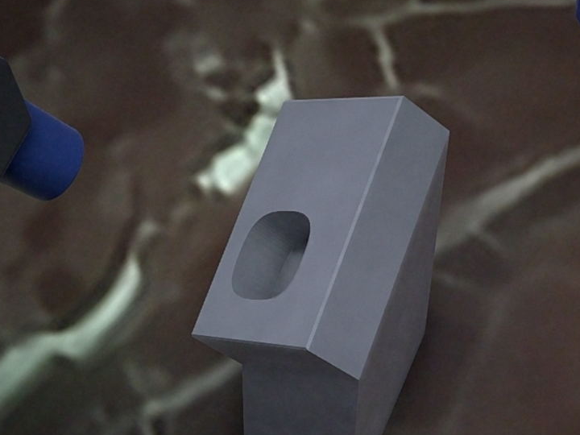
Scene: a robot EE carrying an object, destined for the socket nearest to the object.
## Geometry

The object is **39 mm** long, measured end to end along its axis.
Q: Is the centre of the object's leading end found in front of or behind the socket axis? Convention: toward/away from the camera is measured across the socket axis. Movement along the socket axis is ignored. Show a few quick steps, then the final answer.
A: Leading end at (56, 164), socket at (270, 254)
Gap along the axis ≈ 56.0 mm
Pushed straight in, it lands at (251, 282)
Its miss has a component of 1.7 px away from the viewer
Scale that way ≈ 2.72 px/mm
Offset = 1.7 / 2.72 = 0.6 mm
Answer: behind
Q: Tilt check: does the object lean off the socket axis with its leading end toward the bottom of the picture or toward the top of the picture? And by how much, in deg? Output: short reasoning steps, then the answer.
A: Leading end at (56, 164)
10 mm back along its center line: (18, 145)
If it were straight, that would be at (17, 141)
The difference has a component of 3.0 px toward the bottom of the picture
At about 5.16 px/mm, that's 3.0 / 5.16 = 0.6 mm
Its rear end leans asin(0.6 / 10) = 3° that way, so its leading end points toward the top of the picture
Answer: 3 deg up
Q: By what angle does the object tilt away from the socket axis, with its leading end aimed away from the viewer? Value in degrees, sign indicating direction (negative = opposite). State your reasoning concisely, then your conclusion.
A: Leading end at (56, 164)
10 mm back along its center line: (18, 145)
If it were straight, that would be at (17, 141)
The difference has a component of 2.7 px toward the viewer
At about 2.45 px/mm, that's 2.7 / 2.45 = 1.1 mm
Its rear end leans asin(1.1 / 10) = 6° that way, so its leading end points away from the viewer
Answer: 6
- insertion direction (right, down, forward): [0.63, 0.43, 0.65]
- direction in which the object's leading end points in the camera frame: [0.60, 0.34, 0.73]
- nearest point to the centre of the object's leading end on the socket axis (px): (77, 134)
